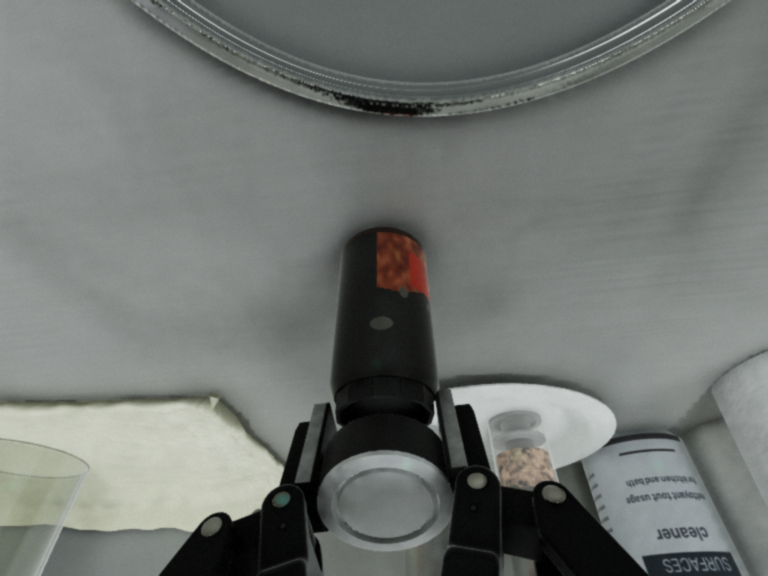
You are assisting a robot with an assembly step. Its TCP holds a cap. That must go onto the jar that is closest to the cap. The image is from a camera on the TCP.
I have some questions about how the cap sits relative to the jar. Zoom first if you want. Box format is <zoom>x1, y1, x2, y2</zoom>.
<zoom>320, 360, 510, 550</zoom>
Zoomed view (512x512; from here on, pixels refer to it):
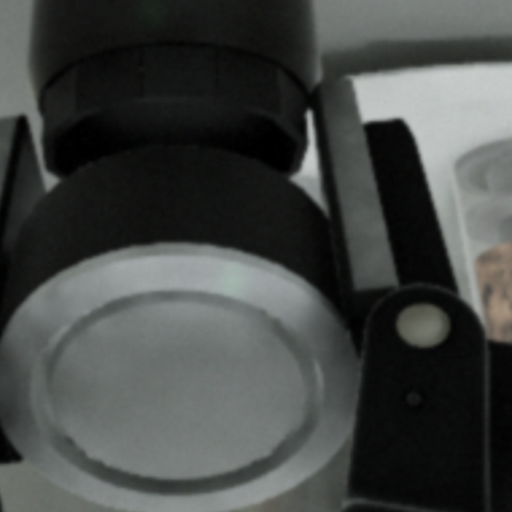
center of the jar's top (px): (174, 156)
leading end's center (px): (176, 275)
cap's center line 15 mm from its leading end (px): (177, 382)
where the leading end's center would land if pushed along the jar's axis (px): (175, 161)
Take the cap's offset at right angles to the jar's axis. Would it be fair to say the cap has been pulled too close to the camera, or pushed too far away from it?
pushed
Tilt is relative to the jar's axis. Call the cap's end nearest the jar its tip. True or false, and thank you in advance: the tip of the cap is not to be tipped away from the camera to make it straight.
True
